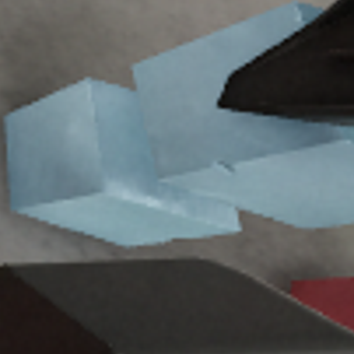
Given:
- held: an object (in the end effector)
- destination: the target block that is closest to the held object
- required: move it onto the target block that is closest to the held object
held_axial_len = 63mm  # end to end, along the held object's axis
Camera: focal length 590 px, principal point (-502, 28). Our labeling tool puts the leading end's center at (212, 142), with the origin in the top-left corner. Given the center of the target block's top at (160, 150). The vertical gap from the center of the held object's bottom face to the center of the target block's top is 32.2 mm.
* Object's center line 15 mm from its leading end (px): (251, 132)
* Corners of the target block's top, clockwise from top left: (87, 77), (213, 109), (244, 232), (104, 193)
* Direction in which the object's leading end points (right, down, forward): [-0.07, 0.46, 0.88]
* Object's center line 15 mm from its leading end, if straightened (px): (248, 132)
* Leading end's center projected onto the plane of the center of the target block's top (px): (144, 161)
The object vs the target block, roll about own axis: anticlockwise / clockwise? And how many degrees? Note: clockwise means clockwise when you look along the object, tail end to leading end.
0.5° clockwise
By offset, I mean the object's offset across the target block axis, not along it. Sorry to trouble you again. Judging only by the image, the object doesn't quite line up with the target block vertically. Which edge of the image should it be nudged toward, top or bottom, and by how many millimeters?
Top, 2.9 mm
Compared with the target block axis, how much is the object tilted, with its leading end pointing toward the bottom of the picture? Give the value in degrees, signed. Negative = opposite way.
-1.4
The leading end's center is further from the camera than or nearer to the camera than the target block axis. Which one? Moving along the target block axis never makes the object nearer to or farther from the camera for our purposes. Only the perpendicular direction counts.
Nearer
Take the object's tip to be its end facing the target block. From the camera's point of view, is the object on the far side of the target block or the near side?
The near side
